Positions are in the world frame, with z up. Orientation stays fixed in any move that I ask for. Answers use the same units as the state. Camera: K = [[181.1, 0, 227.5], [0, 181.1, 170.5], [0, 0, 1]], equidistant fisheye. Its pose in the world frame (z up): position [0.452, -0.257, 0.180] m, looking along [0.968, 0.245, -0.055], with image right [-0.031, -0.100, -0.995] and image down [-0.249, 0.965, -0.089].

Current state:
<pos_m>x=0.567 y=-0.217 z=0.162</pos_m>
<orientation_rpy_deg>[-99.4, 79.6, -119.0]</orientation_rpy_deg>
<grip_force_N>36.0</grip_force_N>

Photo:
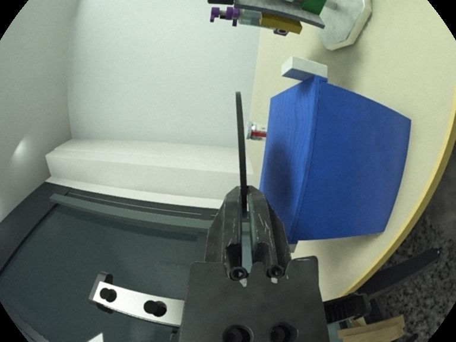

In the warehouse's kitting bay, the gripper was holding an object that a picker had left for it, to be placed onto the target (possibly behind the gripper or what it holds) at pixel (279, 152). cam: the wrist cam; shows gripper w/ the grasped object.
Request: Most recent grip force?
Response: 36.0 N

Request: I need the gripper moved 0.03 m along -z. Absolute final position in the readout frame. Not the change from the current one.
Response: x=0.567 y=-0.217 z=0.132
